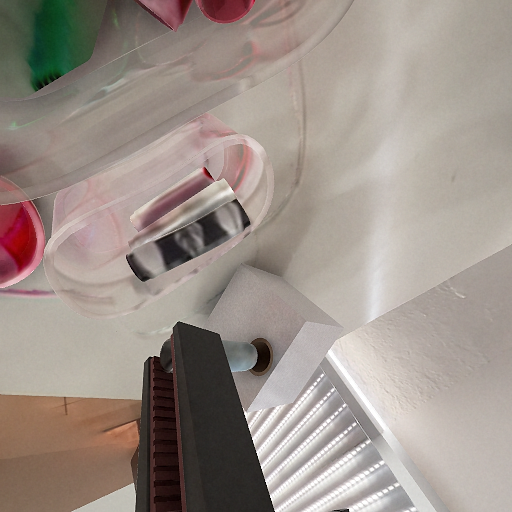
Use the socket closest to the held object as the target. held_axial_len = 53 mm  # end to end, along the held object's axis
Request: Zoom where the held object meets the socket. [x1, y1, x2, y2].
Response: [200, 290, 300, 390]
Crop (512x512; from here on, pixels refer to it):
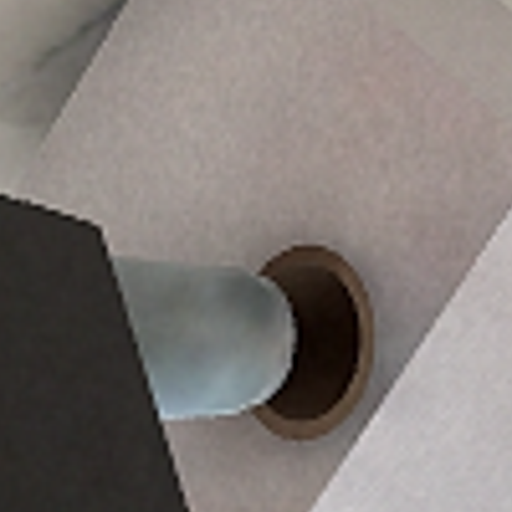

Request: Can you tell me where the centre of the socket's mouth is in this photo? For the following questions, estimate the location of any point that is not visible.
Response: (302, 341)

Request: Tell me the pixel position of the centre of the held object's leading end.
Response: (248, 339)

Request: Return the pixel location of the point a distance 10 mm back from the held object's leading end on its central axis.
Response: (187, 338)

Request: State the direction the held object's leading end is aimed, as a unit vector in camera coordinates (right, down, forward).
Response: [0.63, 0.27, 0.73]

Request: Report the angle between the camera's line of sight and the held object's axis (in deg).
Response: 40.7

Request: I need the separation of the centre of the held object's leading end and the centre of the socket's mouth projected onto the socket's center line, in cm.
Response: 0.41

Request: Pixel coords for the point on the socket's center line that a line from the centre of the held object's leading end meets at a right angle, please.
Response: (278, 341)

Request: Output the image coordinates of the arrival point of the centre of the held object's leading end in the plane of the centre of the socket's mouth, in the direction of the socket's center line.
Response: (272, 339)

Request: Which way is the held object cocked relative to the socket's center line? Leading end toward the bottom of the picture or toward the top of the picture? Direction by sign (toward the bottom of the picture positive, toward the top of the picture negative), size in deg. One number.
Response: 0.6

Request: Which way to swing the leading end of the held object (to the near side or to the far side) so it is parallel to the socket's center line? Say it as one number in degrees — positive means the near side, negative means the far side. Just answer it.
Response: 0.2

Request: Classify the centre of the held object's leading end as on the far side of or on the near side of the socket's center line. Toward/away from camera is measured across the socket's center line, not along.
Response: far side

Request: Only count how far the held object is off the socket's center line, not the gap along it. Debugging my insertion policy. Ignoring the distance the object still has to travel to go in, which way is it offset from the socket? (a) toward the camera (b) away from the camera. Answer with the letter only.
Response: b

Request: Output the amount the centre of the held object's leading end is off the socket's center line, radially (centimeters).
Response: 0.43
